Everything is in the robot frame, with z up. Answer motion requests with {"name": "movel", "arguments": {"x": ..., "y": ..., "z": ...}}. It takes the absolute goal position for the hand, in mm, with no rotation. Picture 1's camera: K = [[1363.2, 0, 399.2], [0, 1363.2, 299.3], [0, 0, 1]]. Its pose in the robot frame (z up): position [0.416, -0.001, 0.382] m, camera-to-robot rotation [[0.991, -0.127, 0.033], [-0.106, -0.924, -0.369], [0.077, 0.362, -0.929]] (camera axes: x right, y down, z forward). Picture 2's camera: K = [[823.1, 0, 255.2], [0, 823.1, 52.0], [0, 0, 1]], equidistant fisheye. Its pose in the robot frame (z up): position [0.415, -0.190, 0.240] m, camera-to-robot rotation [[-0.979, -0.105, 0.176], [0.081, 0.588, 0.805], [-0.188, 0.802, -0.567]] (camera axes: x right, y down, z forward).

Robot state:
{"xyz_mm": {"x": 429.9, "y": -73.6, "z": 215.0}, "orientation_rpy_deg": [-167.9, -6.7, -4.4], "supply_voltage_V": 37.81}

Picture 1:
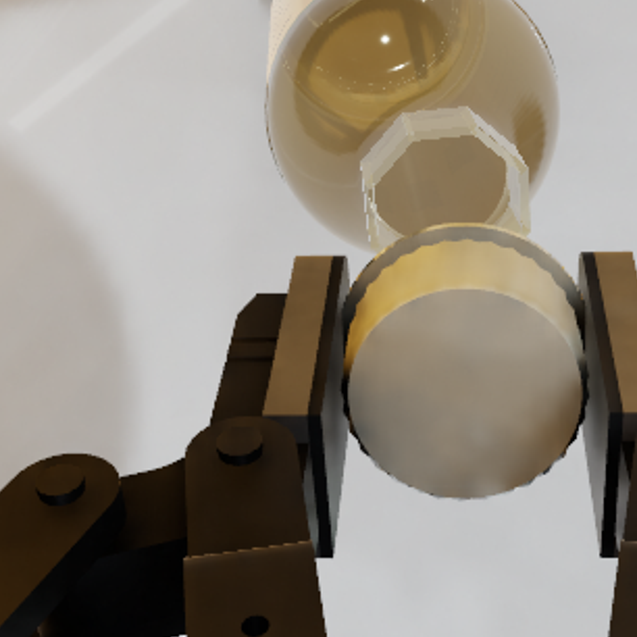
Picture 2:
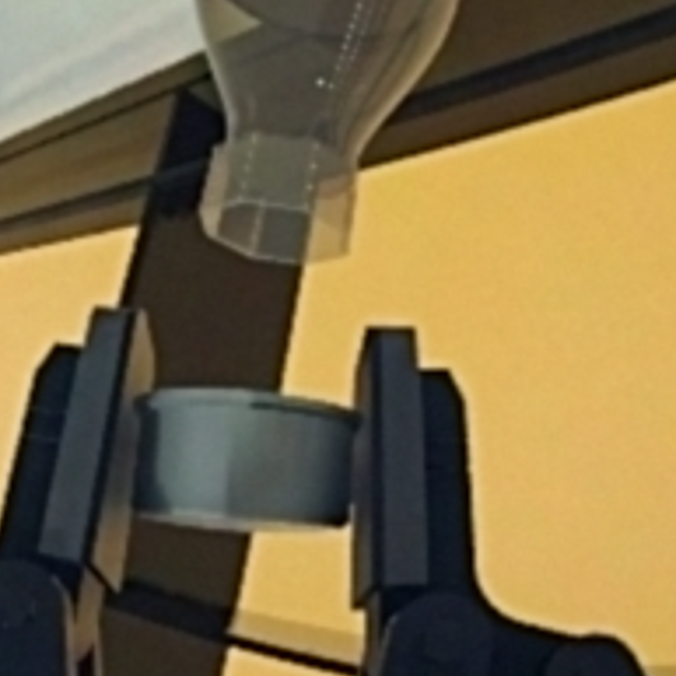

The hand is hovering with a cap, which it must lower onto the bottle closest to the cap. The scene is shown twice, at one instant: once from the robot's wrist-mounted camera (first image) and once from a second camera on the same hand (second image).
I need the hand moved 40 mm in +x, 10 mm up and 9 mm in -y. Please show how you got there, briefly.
Now at {"x": 429.9, "y": -73.6, "z": 215.0}
Move by {"x": 40.0, "y": -9.0, "z": 10.0}
x: 429.9 + 40.0 = 469.9
y: -73.6 - 9.0 = -82.6
z: 215.0 + 10.0 = 225.0
Answer: {"name": "movel", "arguments": {"x": 469.9, "y": -82.6, "z": 225.0}}

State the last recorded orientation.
[-167.9, -6.7, -4.4]
